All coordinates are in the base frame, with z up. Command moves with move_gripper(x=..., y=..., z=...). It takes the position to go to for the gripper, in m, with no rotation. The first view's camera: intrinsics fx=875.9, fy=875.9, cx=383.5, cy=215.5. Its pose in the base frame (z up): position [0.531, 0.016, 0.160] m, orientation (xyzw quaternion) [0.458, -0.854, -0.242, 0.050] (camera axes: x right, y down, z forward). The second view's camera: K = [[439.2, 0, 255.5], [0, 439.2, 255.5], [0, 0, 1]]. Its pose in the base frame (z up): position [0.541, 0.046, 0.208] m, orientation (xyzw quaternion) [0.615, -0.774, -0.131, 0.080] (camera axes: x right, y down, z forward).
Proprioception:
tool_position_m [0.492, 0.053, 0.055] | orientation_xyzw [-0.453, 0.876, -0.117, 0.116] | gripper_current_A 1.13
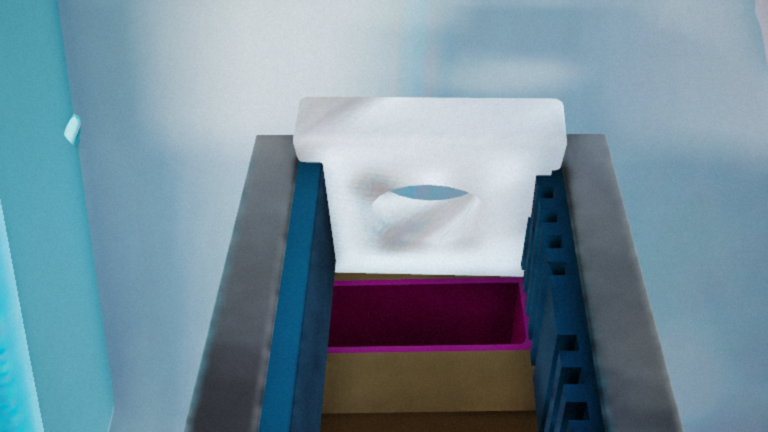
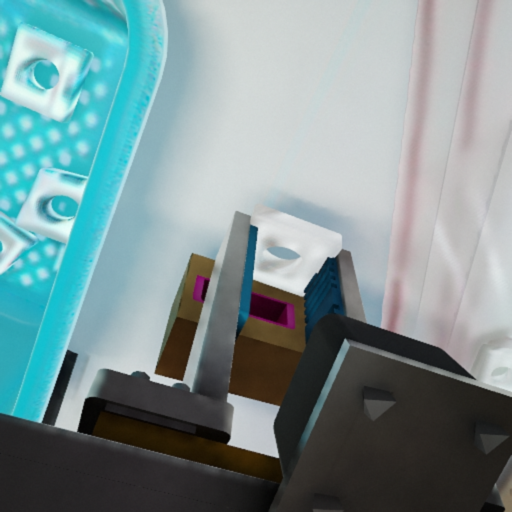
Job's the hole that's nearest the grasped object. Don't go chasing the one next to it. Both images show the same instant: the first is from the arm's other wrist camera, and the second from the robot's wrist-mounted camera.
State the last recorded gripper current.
1.13 A
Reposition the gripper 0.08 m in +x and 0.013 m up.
move_gripper(x=0.572, y=0.053, z=0.068)
